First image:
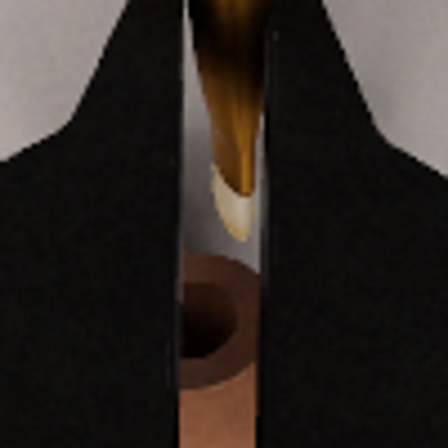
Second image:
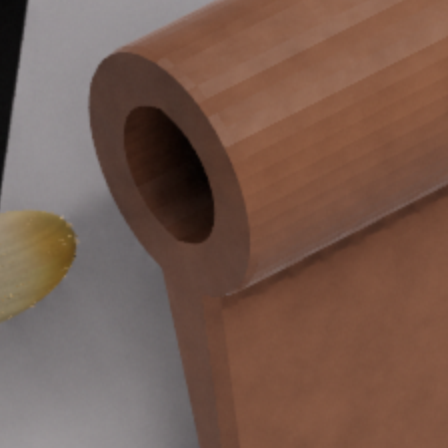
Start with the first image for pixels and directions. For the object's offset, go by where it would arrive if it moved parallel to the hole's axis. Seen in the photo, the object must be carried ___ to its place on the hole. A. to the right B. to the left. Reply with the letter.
B
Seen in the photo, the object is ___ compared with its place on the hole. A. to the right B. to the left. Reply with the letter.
A
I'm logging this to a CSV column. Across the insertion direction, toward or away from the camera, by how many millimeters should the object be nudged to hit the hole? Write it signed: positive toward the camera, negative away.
7
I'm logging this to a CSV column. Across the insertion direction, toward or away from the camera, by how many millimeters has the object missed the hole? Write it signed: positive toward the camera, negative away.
-7
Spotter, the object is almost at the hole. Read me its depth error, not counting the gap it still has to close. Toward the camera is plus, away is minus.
-7 mm
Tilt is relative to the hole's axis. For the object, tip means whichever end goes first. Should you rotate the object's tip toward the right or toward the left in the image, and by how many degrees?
Toward the right, 7.6°
